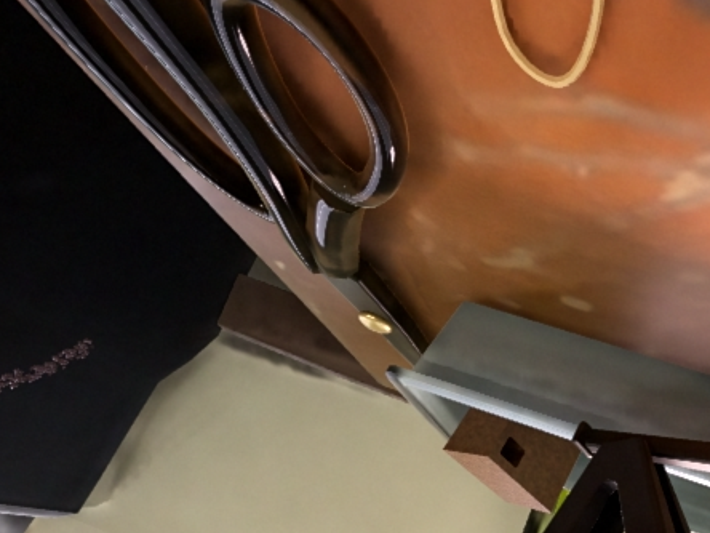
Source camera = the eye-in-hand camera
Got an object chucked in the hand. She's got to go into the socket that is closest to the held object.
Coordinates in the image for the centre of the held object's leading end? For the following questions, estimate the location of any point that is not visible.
[583, 439]
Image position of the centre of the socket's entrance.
[512, 452]
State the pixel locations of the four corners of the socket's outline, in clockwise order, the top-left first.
[509, 435], [526, 451], [516, 468], [499, 453]
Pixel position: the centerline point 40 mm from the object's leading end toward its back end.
[693, 454]
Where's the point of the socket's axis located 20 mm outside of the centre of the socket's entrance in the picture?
[544, 456]
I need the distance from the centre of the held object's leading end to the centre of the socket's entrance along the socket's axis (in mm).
55.5 mm
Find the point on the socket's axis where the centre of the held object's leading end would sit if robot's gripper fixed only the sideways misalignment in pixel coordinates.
[614, 466]
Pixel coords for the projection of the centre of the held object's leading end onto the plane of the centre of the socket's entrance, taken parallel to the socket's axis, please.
[481, 429]
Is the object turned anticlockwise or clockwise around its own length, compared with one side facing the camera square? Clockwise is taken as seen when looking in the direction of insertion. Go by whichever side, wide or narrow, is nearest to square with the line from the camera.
clockwise
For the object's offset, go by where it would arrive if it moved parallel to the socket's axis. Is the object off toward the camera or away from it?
toward
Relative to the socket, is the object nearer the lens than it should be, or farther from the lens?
Nearer
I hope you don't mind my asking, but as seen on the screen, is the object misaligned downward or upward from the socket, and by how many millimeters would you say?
Upward, 8.0 mm
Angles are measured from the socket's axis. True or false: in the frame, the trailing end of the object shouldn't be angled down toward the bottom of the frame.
True
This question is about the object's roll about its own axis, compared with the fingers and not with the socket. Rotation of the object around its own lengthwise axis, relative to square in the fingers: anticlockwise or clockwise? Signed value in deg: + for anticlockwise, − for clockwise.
-6
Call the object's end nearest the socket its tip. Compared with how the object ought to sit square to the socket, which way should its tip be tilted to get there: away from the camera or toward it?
Toward it
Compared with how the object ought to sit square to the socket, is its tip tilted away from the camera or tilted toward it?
Away from the camera
